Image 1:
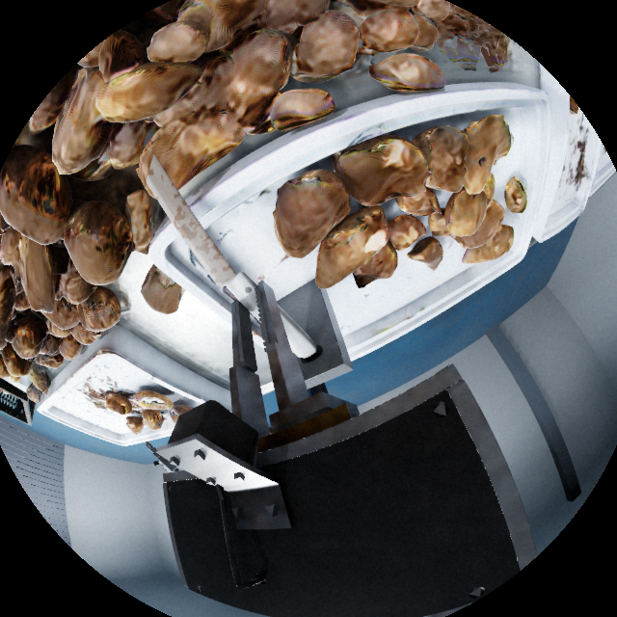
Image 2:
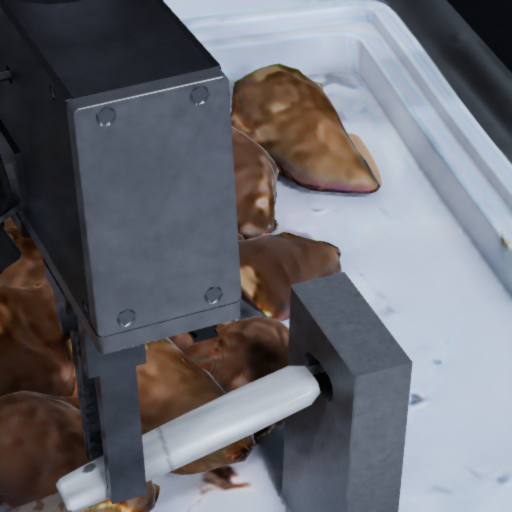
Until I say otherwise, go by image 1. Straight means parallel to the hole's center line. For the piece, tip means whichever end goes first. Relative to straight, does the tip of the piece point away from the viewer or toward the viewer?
toward
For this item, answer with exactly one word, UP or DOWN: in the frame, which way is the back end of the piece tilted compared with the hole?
UP
